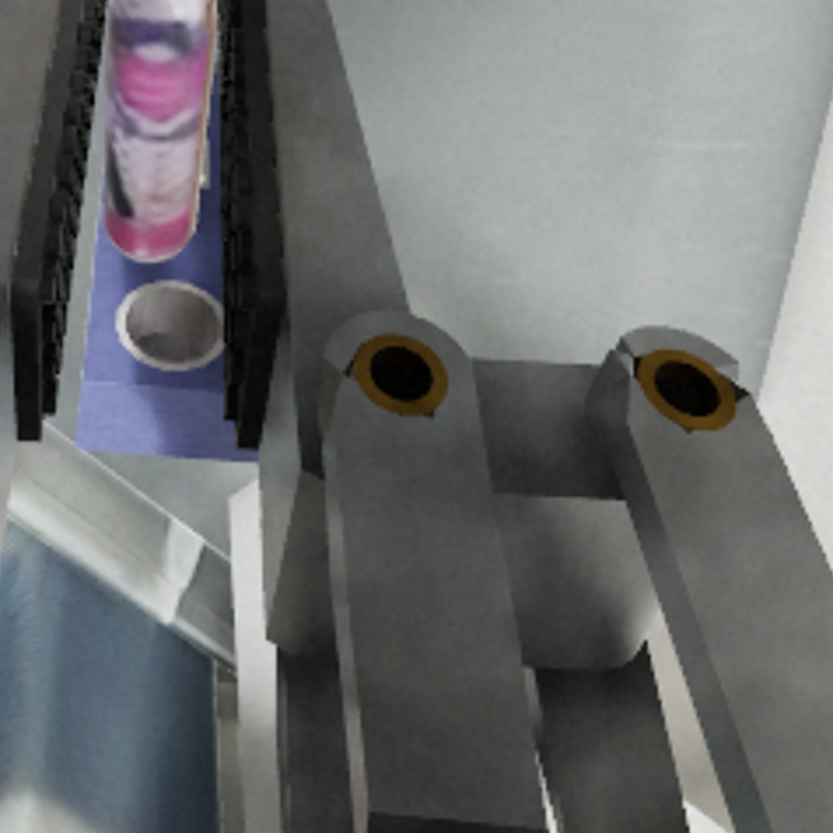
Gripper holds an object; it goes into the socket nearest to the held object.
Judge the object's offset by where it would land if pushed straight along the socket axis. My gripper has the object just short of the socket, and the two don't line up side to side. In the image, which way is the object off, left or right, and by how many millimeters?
Left, 7.5 mm
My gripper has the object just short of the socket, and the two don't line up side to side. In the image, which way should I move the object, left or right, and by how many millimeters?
Right, 7.5 mm
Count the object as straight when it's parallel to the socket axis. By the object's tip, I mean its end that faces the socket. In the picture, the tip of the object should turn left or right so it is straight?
left
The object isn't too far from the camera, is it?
Yes, it is.
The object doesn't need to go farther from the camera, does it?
No, it doesn't.
